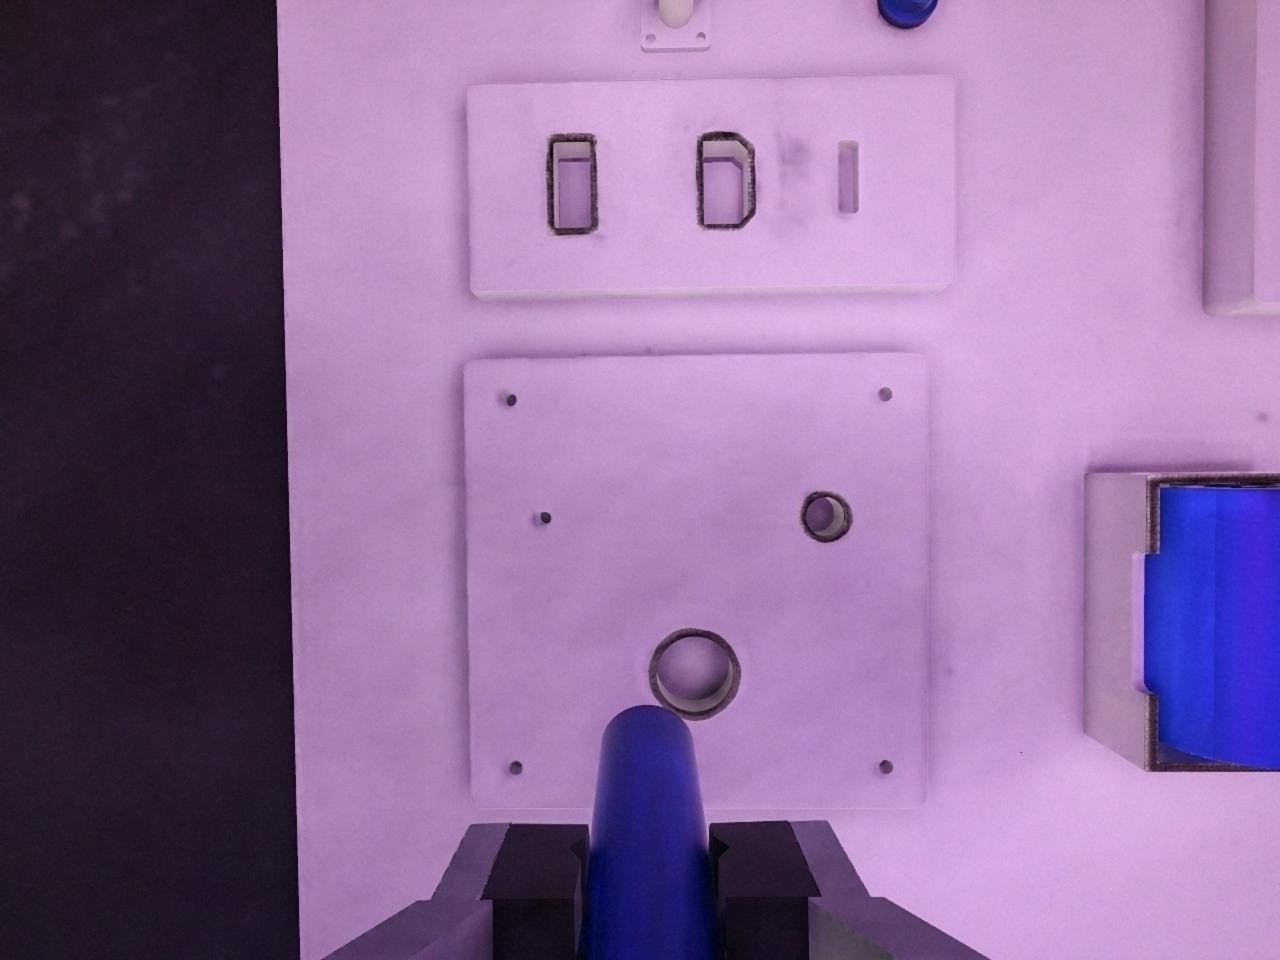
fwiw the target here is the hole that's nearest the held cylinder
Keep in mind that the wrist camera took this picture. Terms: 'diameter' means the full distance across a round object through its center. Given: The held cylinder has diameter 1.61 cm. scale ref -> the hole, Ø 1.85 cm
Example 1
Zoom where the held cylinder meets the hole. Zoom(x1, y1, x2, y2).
zoom(480, 490, 950, 960)
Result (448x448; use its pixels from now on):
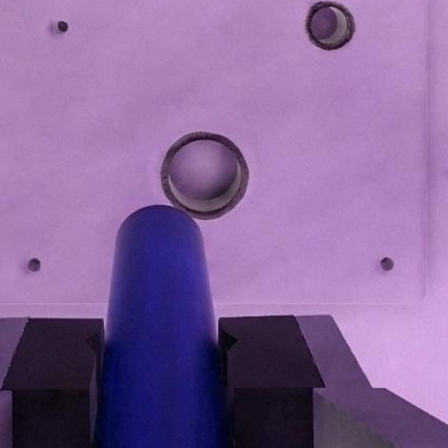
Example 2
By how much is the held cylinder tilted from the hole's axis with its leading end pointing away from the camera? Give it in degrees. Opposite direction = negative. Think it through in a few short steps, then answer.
If it were straight, the held cylinder would be seen about 24° from end-on
It's seen about 31° from end-on
Its rear end leans 31 - 24 = 7° away from the camera, so its leading end points towards the camera
Final answer: -7
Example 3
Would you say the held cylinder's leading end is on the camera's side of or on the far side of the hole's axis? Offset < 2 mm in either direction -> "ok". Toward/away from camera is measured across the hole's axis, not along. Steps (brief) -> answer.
Leading end at (159, 244), hole at (204, 176)
Gap along the axis ≈ 44.8 mm
Pushed straight in, it lands at (160, 166)
Its miss has a component of 13.8 px towards the camera
Scale that way ≈ 3.9 px/mm
Offset = 13.8 / 3.9 = 3.5 mm
Final answer: Camera's side
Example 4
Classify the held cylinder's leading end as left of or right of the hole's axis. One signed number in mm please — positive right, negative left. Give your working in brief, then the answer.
Leading end at (159, 244), hole at (204, 176)
Gap along the axis ≈ 44.8 mm
Pushed straight in, it lands at (160, 166)
Its miss has a component of 42.9 px left
Scale that way ≈ 3.93 px/mm
Offset = 42.9 / 3.93 = 10.9 mm
Final answer: -10.9
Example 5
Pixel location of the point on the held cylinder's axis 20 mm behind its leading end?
(160, 321)
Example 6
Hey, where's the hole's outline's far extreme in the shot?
(208, 212)
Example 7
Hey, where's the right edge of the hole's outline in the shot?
(241, 172)
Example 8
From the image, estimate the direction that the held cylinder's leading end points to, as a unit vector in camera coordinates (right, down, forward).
[0.01, -0.15, 0.99]
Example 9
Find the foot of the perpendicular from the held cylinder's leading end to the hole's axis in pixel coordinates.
(222, 258)
